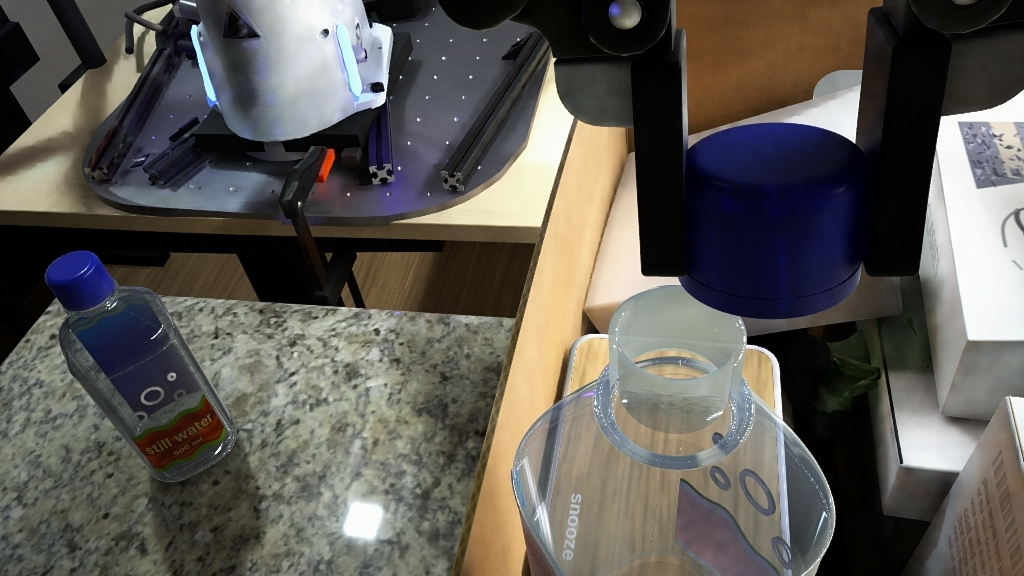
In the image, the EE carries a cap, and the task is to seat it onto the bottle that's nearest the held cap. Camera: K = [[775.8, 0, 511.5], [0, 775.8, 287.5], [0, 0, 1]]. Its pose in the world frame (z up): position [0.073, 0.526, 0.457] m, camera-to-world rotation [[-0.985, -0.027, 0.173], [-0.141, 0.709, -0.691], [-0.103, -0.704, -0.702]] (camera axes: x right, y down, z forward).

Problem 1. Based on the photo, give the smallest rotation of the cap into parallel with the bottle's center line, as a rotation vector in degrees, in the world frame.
[-11, -4, 0]
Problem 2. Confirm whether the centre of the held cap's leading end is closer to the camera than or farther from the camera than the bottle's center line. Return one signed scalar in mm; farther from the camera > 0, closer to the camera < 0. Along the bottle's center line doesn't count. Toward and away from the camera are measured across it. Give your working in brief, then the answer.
Lower end at (765,269), bottle at (676,332)
Gap along the axis ≈ 12.5 mm
Pushed straight on, it lands at (756,317)
Its miss has a component of 25.4 px farther from the camera
Scale that way ≈ 3.96 px/mm
Offset = 25.4 / 3.96 = 6.4 mm
Final answer: 6.4
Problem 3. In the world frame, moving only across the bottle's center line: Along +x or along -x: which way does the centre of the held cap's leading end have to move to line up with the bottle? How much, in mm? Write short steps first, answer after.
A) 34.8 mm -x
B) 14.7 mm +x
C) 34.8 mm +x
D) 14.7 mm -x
Move right ≈ -14.0 mm, along [-0.99, 0.13, 0.00]
Move farther from the camera ≈ -6.4 mm, along [-0.13, -0.99, 0.00]
x: -14.0 × -0.99 + -6.4 × -0.13 = 14.7 mm
Final answer: B
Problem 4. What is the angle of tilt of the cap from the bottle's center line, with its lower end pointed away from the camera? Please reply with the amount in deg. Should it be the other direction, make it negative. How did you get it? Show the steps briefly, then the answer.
Lower end at (765,269)
20 mm back along its center line: (769,164)
If it were straight, that would be at (781,177)
The difference has a component of 13.9 px farther from the camera
At about 3.77 px/mm, that's 13.9 / 3.77 = 3.7 mm
Its upper end leans asin(3.7 / 20) = 11° that way, so its lower end points closer to the camera
Final answer: -11
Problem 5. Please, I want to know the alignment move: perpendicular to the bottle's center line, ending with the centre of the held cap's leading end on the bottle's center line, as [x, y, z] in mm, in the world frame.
[14.7, 4.6, 0.0]
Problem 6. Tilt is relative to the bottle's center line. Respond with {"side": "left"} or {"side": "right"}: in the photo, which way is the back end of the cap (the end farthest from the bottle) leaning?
{"side": "left"}
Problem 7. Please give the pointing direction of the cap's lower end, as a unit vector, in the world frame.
[-0.07, 0.19, -0.98]
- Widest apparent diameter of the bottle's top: 139 px
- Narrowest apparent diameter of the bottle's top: 101 px
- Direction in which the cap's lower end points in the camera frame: [0.14, 0.83, 0.54]
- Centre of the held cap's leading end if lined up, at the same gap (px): (679,285)
